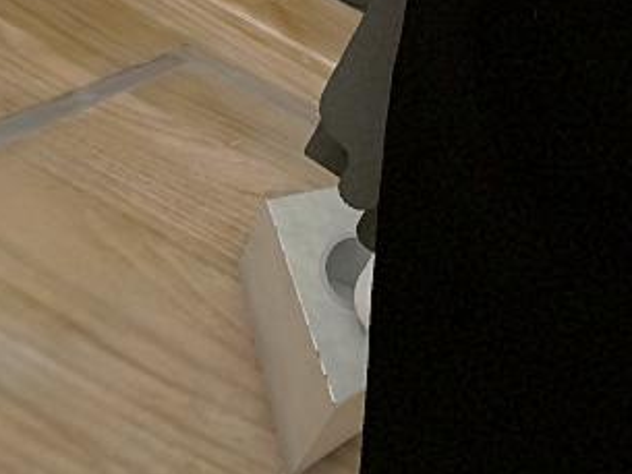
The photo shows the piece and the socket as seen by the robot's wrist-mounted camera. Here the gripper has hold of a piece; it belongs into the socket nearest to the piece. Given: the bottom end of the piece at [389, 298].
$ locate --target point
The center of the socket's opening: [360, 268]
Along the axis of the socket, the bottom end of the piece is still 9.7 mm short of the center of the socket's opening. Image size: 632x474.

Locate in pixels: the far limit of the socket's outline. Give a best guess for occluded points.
[377, 243]
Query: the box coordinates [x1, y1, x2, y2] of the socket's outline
[325, 236, 393, 305]
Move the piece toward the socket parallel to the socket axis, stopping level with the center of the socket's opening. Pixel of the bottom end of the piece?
[381, 311]
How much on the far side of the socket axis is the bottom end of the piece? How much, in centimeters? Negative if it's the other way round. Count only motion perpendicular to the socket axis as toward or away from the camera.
-1.1
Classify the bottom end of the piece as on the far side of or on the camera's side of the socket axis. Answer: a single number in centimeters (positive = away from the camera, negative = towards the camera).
-1.1
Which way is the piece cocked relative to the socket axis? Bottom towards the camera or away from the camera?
away
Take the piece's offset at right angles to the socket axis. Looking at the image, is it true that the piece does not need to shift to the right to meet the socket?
Yes
